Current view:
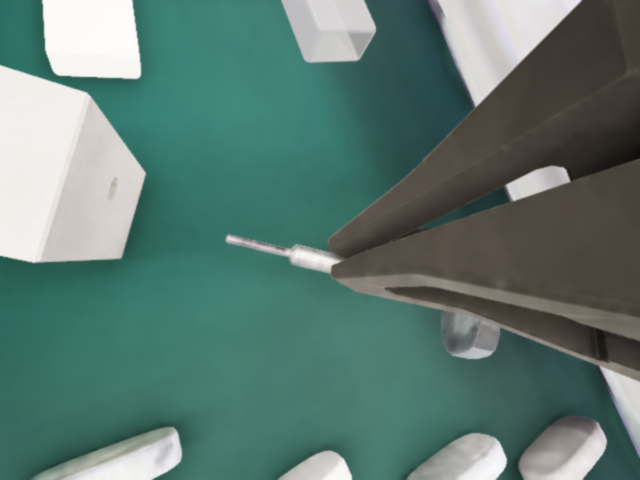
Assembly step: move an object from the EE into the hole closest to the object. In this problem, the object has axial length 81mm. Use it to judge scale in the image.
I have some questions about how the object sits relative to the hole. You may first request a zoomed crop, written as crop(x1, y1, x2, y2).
crop(0, 10, 370, 380)
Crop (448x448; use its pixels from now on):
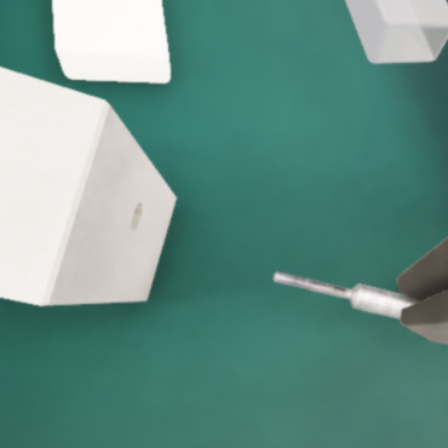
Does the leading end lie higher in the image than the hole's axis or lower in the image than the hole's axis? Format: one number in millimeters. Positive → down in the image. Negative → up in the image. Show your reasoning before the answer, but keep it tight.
Leading end at [273, 276], hole at [136, 217]
Gap along the axis ≈ 29.7 mm
Pushed straight in, it lands at [130, 240]
Its miss has a component of 23.8 px down in the image
Scale that way ≈ 4.84 px/mm
Offset = 23.8 / 4.84 = 4.9 mm
Final answer: +4.9
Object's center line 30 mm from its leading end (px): [399, 306]
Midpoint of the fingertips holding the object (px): [413, 309]
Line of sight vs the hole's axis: 77 degrees
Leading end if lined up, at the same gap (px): [279, 254]
